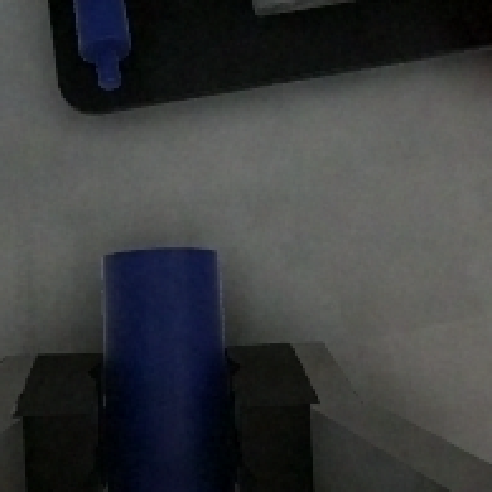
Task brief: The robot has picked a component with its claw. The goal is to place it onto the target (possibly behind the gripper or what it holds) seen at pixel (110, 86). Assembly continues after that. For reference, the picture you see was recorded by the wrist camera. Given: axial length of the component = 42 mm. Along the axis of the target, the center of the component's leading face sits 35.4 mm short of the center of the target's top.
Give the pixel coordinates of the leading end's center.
(160, 256)
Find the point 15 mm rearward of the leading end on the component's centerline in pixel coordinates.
(165, 360)
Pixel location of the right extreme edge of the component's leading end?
(218, 253)
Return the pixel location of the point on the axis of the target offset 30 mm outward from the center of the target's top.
(133, 235)
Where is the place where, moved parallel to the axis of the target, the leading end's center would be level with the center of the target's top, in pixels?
(127, 66)
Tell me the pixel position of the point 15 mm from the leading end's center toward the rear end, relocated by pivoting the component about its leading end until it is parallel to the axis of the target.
(177, 359)
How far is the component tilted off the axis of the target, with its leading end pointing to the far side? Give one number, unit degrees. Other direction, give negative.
-1
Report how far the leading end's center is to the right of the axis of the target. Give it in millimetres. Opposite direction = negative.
3.9
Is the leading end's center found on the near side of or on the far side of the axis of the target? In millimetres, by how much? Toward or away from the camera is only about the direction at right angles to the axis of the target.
Near side, 7.5 mm
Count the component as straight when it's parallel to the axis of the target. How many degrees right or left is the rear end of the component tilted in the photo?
7° left.
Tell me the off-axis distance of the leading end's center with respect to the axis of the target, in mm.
8.5 mm
